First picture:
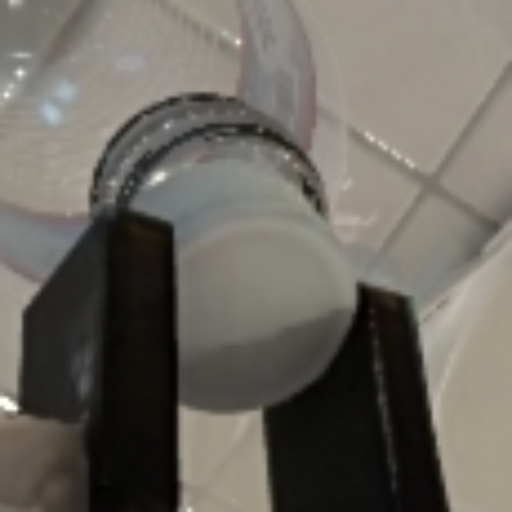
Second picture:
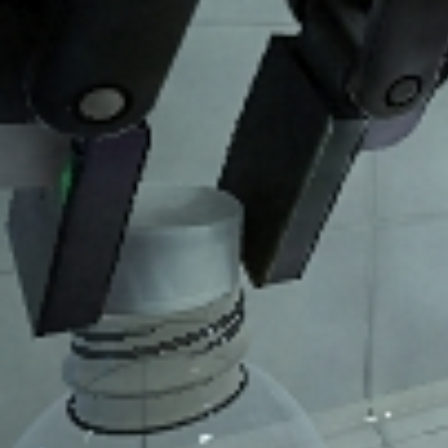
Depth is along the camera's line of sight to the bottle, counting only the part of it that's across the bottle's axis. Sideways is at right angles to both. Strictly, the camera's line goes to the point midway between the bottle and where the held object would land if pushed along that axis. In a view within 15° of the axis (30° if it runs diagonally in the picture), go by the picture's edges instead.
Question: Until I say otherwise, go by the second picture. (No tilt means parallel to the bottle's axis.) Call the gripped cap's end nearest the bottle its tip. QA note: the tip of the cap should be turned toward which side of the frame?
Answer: Right

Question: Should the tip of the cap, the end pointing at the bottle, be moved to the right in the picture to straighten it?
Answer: Yes

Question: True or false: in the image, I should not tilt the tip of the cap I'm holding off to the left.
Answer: True

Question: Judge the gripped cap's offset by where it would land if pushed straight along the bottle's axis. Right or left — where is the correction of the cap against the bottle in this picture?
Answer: Right

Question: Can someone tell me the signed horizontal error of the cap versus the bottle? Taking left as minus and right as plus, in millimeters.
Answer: -1.3 mm

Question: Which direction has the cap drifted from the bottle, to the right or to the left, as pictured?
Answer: It has drifted to the left.

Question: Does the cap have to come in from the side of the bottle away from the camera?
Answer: No

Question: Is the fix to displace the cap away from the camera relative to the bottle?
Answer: Yes

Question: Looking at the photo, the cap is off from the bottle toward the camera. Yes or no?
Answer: Yes

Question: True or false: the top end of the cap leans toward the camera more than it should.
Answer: True

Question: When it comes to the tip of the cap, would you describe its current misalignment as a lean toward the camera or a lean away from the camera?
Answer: Away
